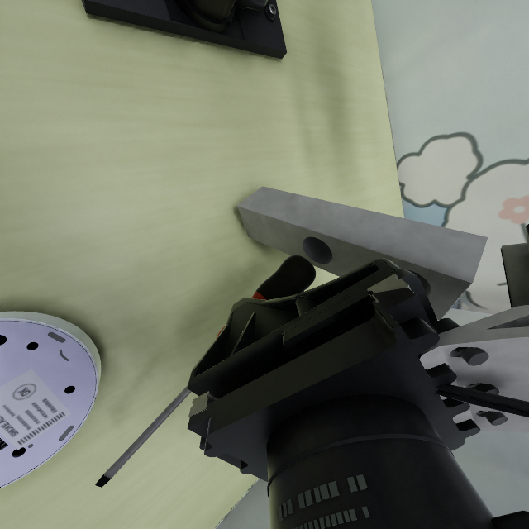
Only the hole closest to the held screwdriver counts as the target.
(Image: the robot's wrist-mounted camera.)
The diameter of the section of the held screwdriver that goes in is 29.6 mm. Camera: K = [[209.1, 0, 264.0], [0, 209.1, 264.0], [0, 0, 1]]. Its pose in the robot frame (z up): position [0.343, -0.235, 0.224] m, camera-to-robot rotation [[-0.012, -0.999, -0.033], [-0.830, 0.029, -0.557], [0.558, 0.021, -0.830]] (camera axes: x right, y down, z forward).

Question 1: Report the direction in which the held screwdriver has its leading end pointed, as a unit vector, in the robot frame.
[0.67, -0.72, 0.18]
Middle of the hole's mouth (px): (316,250)
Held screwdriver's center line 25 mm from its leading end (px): (287,283)
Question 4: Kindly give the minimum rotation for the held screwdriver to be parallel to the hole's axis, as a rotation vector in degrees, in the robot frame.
[8, 6, -5]
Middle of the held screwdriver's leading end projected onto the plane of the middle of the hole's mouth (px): (316,251)
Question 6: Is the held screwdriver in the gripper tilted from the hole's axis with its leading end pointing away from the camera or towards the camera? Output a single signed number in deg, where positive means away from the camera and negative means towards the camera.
-11
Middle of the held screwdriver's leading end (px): (306,262)
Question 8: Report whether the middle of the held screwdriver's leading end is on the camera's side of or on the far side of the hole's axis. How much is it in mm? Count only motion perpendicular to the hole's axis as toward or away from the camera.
0 mm
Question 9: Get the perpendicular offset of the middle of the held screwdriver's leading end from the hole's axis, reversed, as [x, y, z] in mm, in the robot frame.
[0.3, 0.2, 0.0]
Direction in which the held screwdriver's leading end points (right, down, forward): [0.69, -0.69, 0.23]
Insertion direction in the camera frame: [0.64, -0.64, 0.42]
